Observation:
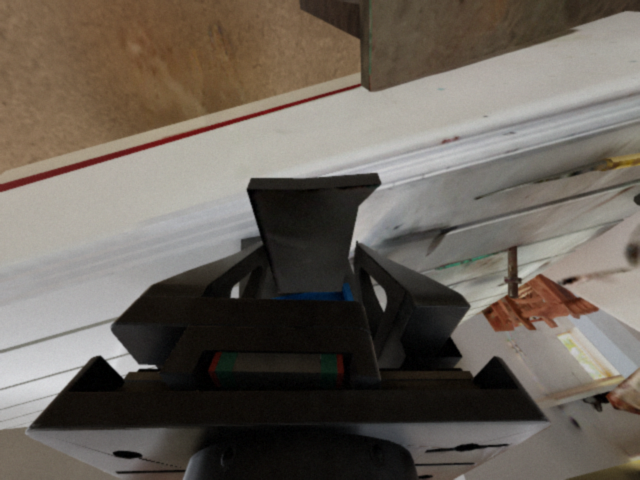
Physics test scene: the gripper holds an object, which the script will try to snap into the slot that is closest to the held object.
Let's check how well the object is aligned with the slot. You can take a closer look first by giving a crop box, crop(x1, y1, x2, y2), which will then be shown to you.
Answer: crop(220, 160, 420, 360)
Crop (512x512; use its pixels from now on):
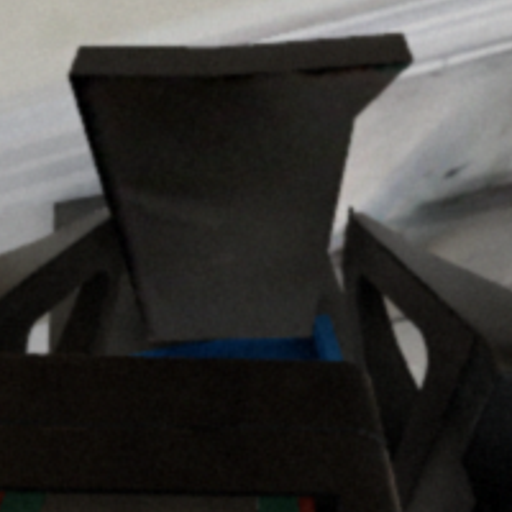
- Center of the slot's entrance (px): (232, 360)
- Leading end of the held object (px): (229, 325)
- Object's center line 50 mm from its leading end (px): (215, 226)
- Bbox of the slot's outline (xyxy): [138, 320, 328, 404]
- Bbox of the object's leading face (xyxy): [148, 310, 311, 341]
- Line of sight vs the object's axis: 30 degrees
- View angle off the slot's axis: 22 degrees
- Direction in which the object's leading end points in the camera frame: [0.03, 0.67, 0.74]
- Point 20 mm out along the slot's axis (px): (227, 333)
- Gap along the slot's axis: 0.7 mm
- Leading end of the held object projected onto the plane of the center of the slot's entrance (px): (230, 326)
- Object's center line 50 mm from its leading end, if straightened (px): (215, 238)
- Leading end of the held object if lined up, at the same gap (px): (232, 359)
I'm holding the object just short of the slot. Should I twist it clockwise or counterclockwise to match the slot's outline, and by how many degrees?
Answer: Counterclockwise, 11 degrees.
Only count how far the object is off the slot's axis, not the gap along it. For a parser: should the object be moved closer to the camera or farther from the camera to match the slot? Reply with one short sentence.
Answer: It should be moved closer to the camera.
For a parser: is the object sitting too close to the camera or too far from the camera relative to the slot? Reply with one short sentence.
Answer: It is too far from the camera.
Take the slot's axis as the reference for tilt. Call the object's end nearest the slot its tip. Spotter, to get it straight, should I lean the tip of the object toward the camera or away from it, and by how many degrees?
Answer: Away from the camera, 4°
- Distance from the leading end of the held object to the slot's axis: 11.4 mm
